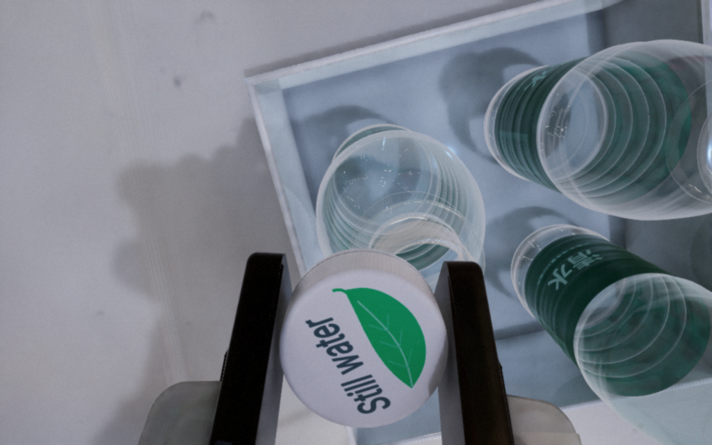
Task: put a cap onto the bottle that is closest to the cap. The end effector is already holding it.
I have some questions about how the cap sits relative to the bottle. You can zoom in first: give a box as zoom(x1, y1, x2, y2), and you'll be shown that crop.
zoom(160, 15, 590, 445)
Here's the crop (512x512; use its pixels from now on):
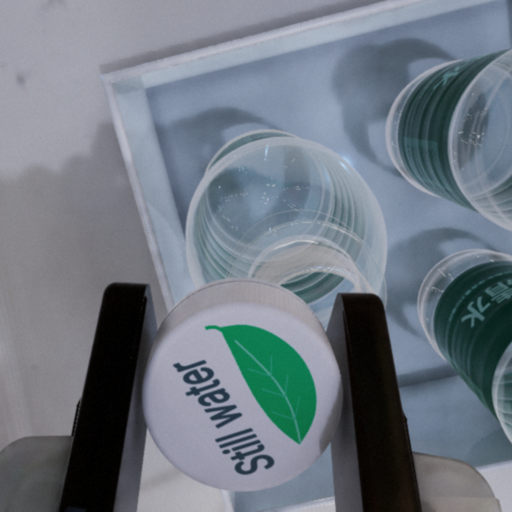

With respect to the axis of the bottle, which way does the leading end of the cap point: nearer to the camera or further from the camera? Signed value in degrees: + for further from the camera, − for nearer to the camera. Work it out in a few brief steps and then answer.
If it were straight, the cap would be seen about 26° from end-on
It's seen about 21° from end-on
Its tail end leans 26 - 21 = 5° nearer to the camera, so its leading end points further from the camera
=> 5

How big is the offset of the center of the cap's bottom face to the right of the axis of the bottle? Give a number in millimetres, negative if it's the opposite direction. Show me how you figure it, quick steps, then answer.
Leading end at (241, 364), bottle at (316, 327)
Gap along the axis ≈ 4.5 mm
Pushed straight on, it lands at (240, 353)
Its miss has a component of 79.5 px to the left
Scale that way ≈ 5.28 px/mm
Offset = 79.5 / 5.28 = 15.1 mm
=> -15.1

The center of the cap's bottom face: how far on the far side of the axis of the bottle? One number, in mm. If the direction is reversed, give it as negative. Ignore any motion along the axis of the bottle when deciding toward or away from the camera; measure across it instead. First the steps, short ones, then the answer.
Leading end at (241, 364), bottle at (316, 327)
Gap along the axis ≈ 4.5 mm
Pushed straight on, it lands at (240, 353)
Its miss has a component of 11.7 px further from the camera
Scale that way ≈ 4.9 px/mm
Offset = 11.7 / 4.9 = 2.4 mm
=> 2.4

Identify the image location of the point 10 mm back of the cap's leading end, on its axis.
(241, 387)

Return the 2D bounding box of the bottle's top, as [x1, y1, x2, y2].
[249, 262, 384, 389]

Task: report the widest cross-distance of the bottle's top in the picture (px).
136

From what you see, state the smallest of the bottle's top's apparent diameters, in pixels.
125

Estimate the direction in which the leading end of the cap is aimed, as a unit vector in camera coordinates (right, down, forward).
[0.00, -0.16, 0.99]

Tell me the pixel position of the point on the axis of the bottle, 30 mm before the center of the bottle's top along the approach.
(349, 413)

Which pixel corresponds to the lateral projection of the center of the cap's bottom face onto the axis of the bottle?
(320, 337)

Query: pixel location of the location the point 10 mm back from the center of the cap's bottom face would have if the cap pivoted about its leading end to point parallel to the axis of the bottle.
(241, 392)
